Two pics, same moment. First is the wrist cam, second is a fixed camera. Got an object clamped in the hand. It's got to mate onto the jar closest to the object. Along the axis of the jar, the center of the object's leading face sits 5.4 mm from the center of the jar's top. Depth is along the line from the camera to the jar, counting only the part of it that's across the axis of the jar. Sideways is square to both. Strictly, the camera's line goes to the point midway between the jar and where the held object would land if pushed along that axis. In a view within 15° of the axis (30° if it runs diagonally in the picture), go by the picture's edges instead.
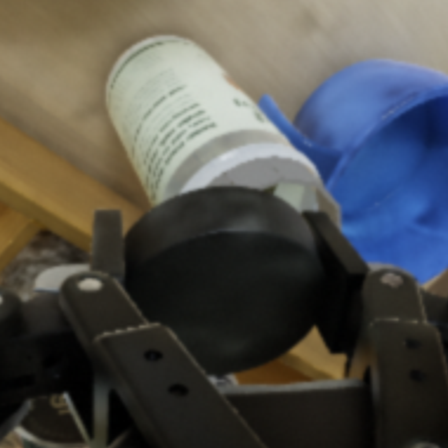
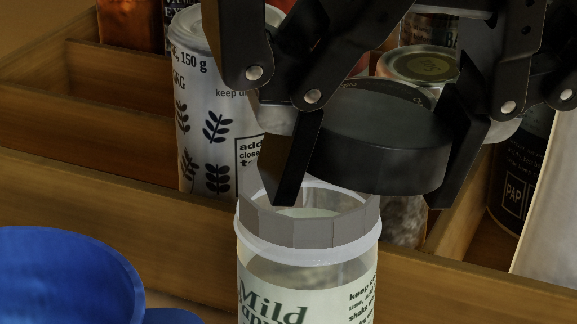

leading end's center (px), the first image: (214, 267)
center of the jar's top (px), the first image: (269, 250)
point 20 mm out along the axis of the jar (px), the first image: (300, 299)
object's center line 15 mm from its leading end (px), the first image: (223, 311)
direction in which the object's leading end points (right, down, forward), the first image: [-0.01, -0.58, 0.82]
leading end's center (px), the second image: (363, 160)
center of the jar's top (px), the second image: (308, 181)
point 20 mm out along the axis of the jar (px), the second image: (309, 125)
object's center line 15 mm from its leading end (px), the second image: (373, 116)
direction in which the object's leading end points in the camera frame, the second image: [-0.17, 0.91, 0.38]
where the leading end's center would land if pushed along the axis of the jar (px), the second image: (362, 175)
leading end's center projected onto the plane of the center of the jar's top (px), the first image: (207, 254)
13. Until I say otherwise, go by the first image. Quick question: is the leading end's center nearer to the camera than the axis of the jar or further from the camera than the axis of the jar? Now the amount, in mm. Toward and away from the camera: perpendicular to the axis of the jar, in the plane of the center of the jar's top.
nearer, 10.6 mm
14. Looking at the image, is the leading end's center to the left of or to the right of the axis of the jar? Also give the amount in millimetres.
left, 14.3 mm
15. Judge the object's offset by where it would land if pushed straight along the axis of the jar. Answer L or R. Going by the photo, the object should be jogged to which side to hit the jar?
R
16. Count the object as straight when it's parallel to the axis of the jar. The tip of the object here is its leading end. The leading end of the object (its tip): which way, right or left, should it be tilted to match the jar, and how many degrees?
Left, 11.7°
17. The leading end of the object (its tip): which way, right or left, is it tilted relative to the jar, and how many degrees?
Right, 11.7°
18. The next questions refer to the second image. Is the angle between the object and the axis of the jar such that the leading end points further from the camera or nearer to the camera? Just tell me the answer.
nearer
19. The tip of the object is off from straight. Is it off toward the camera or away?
toward
